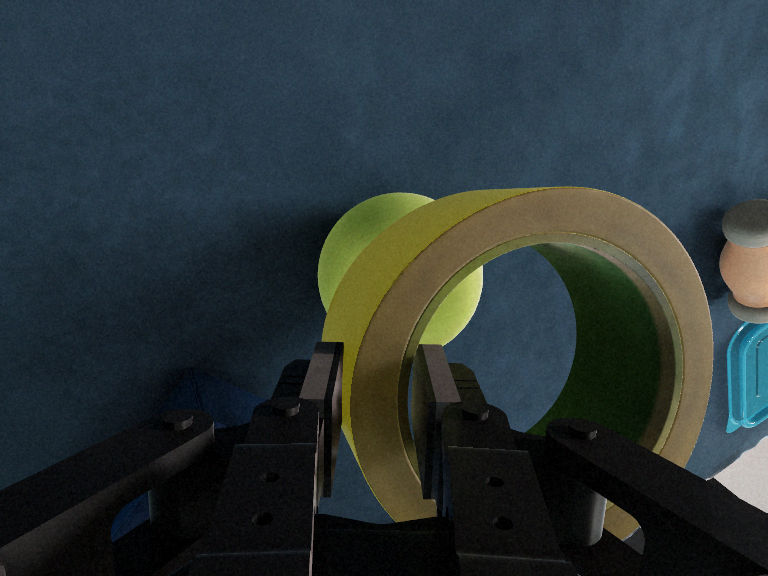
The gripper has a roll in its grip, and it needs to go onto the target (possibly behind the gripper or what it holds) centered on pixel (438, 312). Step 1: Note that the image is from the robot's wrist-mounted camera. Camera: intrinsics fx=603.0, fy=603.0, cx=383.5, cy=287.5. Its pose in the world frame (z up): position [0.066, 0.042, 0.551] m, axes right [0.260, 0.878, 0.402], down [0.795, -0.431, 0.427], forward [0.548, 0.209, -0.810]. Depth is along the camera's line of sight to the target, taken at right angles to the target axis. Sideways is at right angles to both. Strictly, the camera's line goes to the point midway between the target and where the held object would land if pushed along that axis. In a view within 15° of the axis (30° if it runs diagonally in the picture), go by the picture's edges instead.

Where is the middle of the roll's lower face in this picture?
[475, 344]
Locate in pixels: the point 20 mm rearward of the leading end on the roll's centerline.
[500, 359]
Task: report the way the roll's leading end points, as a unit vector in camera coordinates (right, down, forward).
[-0.24, -0.14, 0.96]
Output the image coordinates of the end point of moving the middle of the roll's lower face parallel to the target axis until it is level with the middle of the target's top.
[449, 319]
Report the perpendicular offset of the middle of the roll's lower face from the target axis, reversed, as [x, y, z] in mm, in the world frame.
[-5.1, -3.5, 0.0]
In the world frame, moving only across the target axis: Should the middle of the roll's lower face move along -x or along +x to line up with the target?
-x
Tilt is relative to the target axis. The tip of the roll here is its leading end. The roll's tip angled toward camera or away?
away
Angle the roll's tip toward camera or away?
toward
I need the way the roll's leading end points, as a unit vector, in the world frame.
[0.35, 0.05, -0.93]
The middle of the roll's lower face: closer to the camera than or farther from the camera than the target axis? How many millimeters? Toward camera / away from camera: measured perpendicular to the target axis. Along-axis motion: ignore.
6.1 mm farther
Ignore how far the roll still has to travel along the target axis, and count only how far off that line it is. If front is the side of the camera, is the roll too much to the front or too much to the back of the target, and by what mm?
Too much to the back, 6.1 mm.
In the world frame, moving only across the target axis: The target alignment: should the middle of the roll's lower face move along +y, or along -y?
-y
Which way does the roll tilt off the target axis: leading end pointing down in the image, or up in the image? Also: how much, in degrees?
6° down
